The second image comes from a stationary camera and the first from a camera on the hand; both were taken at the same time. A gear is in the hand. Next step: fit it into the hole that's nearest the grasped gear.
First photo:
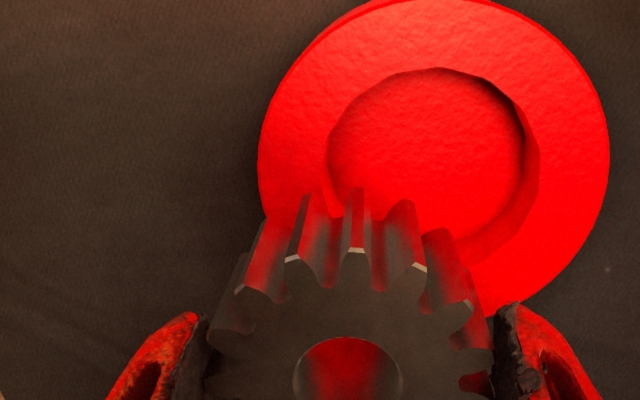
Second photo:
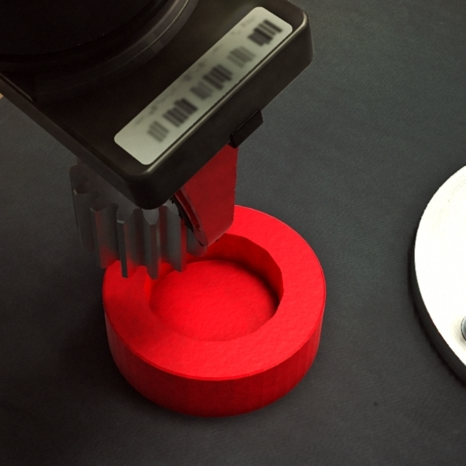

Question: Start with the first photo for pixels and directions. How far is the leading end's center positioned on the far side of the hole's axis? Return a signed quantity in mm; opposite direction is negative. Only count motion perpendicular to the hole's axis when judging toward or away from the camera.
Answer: 13.0
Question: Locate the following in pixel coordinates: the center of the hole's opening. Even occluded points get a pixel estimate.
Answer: [428, 176]
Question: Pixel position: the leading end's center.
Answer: [351, 297]
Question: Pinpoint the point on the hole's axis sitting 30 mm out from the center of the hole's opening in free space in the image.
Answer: [441, 233]
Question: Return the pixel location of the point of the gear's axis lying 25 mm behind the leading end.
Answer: [347, 382]
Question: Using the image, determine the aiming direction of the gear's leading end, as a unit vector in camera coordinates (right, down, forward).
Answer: [0.07, -0.35, 0.94]
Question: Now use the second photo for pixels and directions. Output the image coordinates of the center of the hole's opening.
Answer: [214, 284]
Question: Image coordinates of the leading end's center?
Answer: [147, 225]
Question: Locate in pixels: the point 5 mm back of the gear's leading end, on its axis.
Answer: [146, 214]
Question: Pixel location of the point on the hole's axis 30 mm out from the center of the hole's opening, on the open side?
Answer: [214, 223]
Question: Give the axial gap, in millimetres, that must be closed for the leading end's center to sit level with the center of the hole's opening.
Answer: 27.0 mm
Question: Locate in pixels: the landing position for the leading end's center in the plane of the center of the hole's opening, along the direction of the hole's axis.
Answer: [151, 280]
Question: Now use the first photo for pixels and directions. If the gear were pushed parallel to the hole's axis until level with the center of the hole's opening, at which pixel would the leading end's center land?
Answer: [356, 237]
